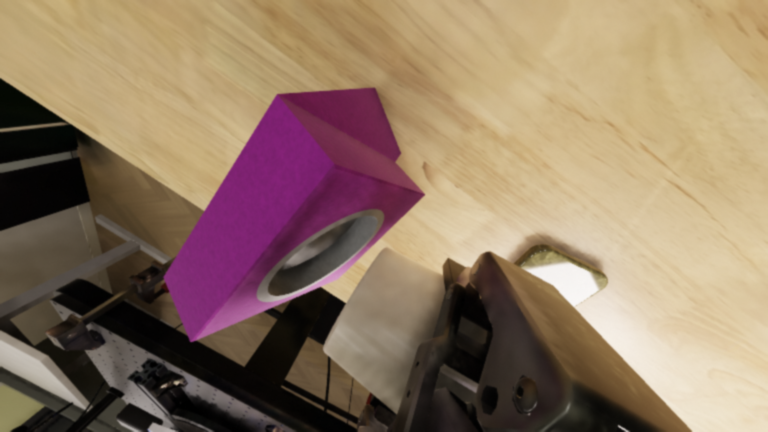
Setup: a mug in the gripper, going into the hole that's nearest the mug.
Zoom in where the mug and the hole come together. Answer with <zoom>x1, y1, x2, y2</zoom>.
<zoom>210, 142, 500, 432</zoom>
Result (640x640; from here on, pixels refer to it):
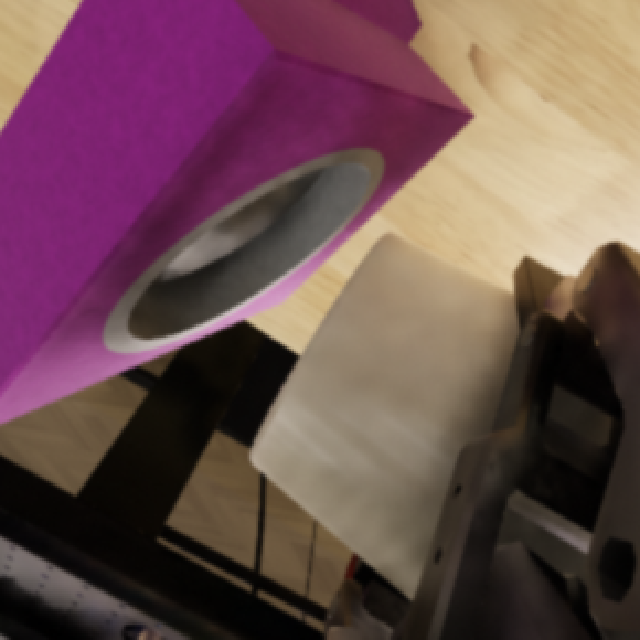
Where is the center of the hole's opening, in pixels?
(263, 252)
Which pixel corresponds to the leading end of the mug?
(324, 336)
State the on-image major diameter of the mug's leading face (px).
269 px
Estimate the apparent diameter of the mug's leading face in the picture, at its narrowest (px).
18 px
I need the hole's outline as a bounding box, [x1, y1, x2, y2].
[127, 162, 370, 339]
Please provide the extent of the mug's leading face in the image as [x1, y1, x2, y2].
[246, 229, 387, 459]
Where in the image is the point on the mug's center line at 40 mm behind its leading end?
(449, 417)
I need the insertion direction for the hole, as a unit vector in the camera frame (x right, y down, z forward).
[-0.61, -0.74, 0.28]
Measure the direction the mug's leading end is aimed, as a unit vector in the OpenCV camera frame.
[-0.86, -0.50, 0.14]
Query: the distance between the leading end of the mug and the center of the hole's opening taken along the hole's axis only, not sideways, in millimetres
26.7 mm
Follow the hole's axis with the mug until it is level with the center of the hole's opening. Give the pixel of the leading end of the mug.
(271, 260)
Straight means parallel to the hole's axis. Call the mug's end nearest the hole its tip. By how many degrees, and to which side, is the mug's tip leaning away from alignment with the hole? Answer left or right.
21 degrees, left
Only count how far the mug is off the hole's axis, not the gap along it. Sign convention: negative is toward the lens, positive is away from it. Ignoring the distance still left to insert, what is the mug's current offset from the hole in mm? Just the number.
10.8
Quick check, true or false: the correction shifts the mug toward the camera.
True
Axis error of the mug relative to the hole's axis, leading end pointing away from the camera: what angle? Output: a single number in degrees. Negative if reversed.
-1
